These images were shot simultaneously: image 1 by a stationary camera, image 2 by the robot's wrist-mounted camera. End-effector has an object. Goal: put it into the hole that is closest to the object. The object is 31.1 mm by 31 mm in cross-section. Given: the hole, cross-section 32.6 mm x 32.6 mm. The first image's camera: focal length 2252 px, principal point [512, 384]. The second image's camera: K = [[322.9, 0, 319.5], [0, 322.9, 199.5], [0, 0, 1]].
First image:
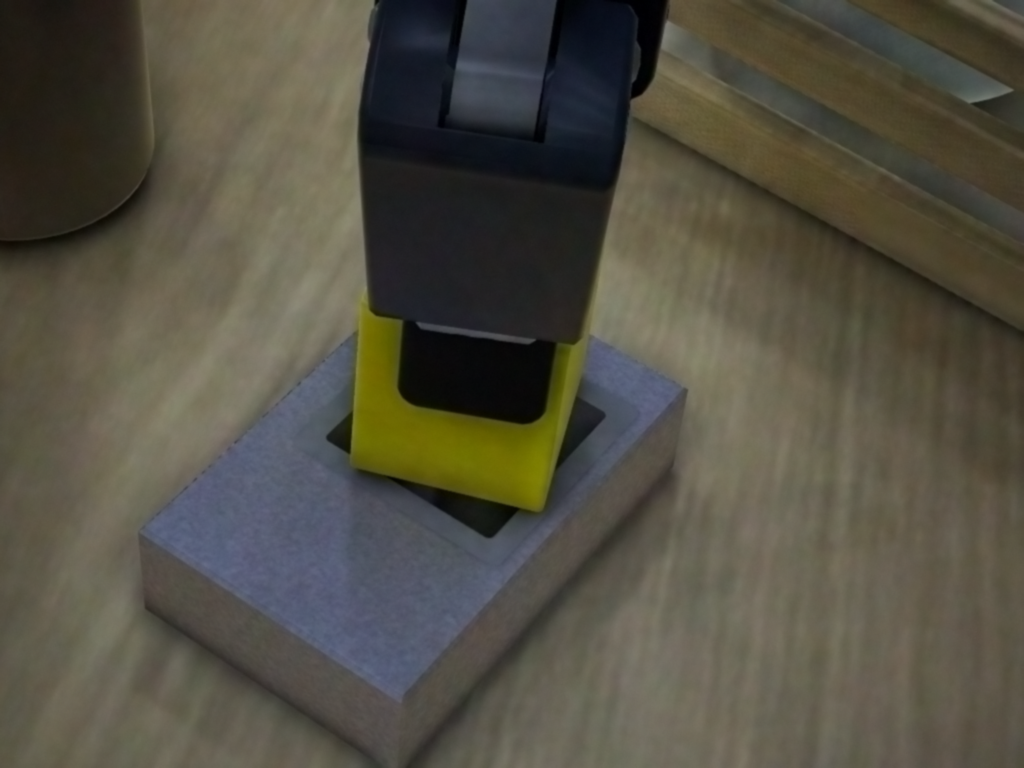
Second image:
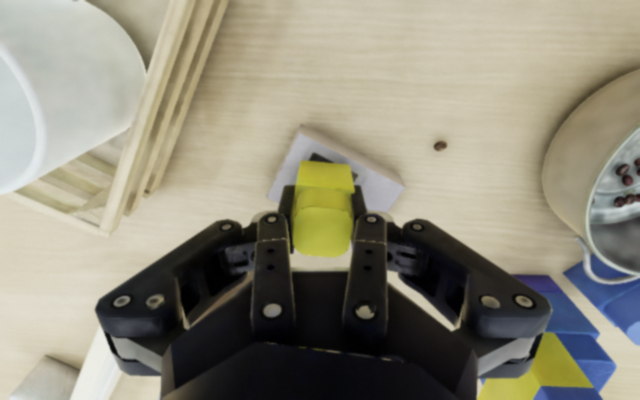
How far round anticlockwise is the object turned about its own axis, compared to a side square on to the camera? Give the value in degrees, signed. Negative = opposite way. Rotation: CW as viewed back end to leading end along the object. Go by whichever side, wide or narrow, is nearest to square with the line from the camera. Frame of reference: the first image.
-8.3

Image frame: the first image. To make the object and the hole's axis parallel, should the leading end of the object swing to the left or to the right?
right

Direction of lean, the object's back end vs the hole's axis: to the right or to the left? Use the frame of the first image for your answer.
right

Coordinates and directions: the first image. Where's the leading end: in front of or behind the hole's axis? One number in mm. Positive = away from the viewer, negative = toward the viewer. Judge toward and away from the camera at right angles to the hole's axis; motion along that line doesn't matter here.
0.7

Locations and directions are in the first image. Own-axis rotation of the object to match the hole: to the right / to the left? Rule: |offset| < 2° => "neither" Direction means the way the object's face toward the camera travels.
left

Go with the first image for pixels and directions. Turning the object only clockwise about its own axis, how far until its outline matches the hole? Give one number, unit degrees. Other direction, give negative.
22.4
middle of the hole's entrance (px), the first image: [467, 426]
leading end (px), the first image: [468, 416]
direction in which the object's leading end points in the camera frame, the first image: [-0.10, 0.66, 0.75]
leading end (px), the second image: [323, 185]
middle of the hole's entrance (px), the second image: [324, 184]
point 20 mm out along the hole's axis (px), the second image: [324, 198]
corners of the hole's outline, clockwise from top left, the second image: [313, 151], [358, 174], [334, 213], [290, 193]
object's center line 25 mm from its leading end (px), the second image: [322, 202]
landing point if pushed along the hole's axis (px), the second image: [323, 184]
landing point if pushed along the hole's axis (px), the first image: [468, 422]

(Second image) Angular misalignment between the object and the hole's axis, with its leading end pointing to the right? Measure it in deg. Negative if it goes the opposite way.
0.0
